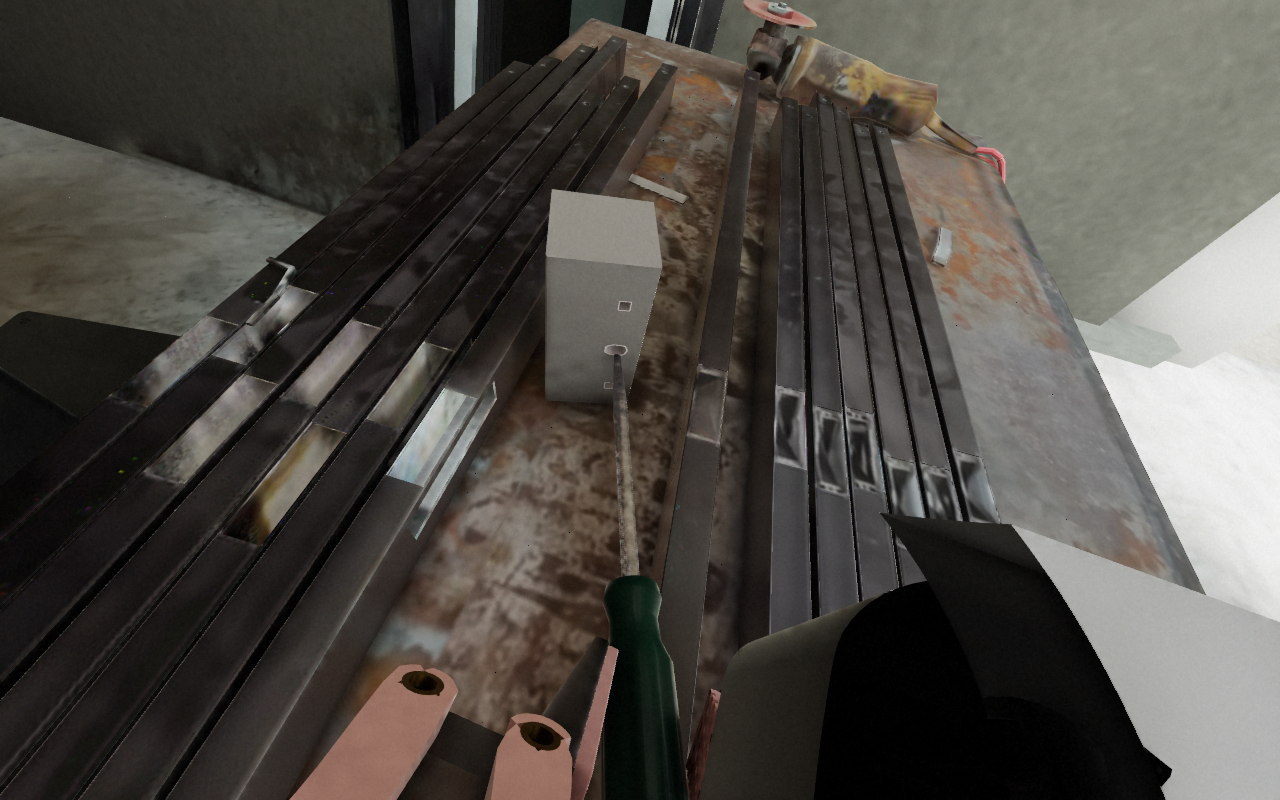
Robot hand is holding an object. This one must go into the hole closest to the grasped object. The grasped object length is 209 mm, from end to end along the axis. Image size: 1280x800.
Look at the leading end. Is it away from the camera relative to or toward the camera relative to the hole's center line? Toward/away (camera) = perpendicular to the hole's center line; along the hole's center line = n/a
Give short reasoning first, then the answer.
Leading end at (617, 354), hole at (616, 350)
Gap along the axis ≈ 0.7 mm
Pushed straight in, it lands at (617, 353)
Its miss has a component of 3.7 px away from the camera
Scale that way ≈ 1.24 px/mm
Offset = 3.7 / 1.24 = 3.0 mm
So: away
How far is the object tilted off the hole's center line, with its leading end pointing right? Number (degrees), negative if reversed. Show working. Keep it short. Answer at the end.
Leading end at (617, 354)
50 mm back along its center line: (621, 421)
If it were straight, that would be at (620, 436)
The difference has a component of 1.5 px right
At about 2.18 px/mm, that's 1.5 / 2.18 = 0.7 mm
Its tail end leans asin(0.7 / 50) = 1° that way, so its leading end points left
So: -1
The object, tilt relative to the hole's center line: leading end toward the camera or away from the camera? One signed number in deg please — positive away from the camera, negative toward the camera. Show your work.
If it were straight, the object would be seen about 49° from end-on
It's seen about 37° from end-on
Its tail end leans 49 - 37 = 12° toward the camera, so its leading end points away from the camera
So: 12
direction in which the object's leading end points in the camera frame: [-0.07, -0.67, 0.74]
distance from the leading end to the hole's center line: 3.0 mm
